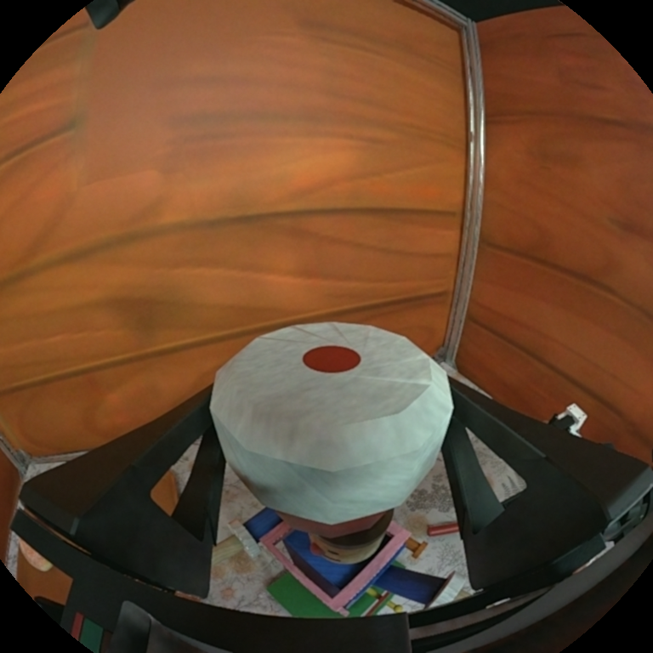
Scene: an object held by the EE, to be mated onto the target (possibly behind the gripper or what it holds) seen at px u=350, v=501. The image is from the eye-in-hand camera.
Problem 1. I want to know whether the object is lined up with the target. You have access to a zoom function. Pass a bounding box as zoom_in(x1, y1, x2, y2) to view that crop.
zoom_in(160, 330, 430, 600)
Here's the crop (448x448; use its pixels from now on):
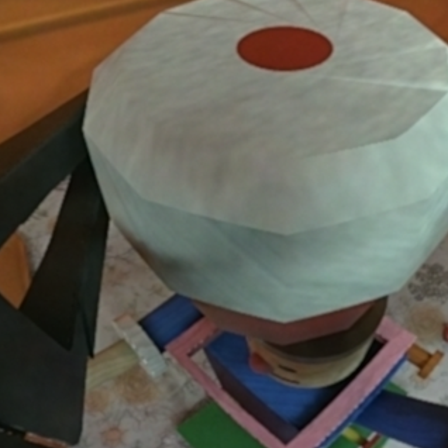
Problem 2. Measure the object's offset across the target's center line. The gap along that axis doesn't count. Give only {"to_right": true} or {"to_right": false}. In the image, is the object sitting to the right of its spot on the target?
{"to_right": false}
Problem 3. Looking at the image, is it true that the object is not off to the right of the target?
Yes
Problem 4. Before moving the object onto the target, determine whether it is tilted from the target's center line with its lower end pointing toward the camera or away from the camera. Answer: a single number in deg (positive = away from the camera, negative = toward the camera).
-6
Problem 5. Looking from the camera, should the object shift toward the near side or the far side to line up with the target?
Far side
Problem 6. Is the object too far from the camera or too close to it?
Too close to the camera, by 1.2 mm.
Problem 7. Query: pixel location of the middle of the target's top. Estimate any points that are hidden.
(315, 284)
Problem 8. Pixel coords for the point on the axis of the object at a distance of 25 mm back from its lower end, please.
(283, 182)
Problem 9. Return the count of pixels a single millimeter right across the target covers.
3.3
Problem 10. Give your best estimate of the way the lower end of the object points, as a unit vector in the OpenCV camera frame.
[0.00, 0.93, 0.37]
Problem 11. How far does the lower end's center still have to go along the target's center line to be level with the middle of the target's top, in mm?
24.4 mm
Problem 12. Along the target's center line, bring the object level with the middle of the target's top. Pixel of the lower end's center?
(283, 286)
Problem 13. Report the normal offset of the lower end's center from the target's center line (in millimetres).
9.6
